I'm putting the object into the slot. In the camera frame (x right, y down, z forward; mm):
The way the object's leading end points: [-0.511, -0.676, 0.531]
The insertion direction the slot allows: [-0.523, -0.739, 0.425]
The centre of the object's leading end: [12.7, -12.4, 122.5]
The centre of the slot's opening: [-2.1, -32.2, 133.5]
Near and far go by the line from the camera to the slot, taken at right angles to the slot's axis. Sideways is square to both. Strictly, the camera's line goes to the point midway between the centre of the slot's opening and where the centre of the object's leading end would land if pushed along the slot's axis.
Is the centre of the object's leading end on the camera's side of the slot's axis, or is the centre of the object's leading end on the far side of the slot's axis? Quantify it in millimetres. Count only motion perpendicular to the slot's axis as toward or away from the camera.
far side, 0.6 mm
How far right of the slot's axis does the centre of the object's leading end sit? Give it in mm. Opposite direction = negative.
0.5
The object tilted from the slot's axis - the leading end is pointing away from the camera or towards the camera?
away
